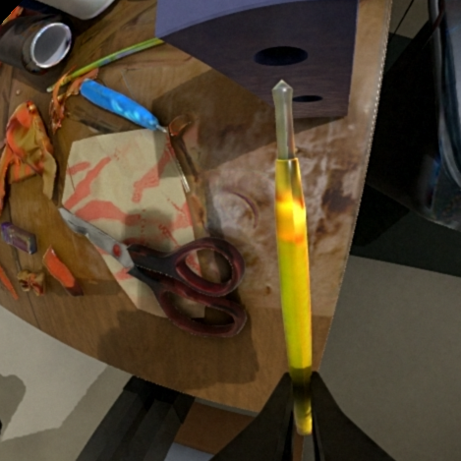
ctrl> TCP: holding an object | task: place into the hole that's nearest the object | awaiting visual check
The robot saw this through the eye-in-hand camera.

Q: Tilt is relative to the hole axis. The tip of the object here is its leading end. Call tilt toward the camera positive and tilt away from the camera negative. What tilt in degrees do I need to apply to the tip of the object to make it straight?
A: -9°

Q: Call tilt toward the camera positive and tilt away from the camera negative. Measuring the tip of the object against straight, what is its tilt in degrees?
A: +9°

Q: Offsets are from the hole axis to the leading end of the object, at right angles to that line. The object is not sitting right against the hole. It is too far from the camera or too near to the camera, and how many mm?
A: Too near to the camera, by 3 mm.
